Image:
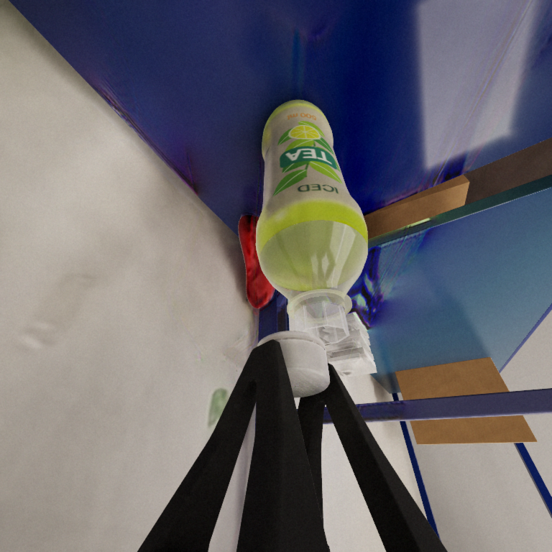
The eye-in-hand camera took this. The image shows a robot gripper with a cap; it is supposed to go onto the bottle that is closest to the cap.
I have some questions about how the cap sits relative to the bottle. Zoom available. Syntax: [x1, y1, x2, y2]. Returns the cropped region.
[190, 220, 390, 420]
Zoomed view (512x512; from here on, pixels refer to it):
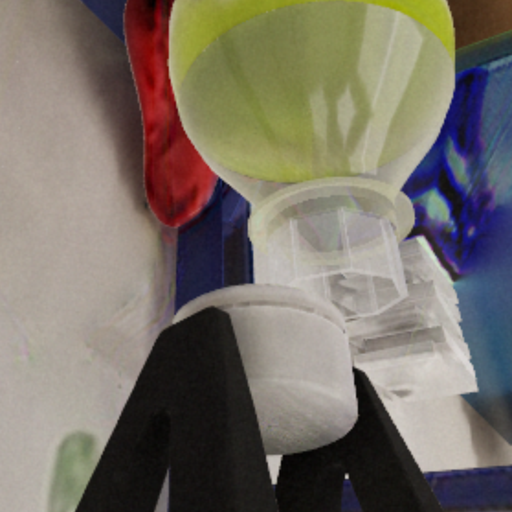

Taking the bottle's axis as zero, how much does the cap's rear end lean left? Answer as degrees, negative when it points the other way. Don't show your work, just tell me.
0

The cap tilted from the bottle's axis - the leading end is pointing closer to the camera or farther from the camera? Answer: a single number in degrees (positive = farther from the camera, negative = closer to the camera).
9

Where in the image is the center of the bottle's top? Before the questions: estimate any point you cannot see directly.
[339, 297]

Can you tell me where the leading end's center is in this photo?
[257, 332]

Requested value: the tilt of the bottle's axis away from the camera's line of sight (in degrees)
69

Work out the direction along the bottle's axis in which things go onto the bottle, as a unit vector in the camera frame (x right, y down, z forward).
[-0.02, -0.80, 0.60]

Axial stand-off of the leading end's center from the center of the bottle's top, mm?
5.3 mm

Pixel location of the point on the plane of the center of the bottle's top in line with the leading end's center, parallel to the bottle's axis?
[256, 303]
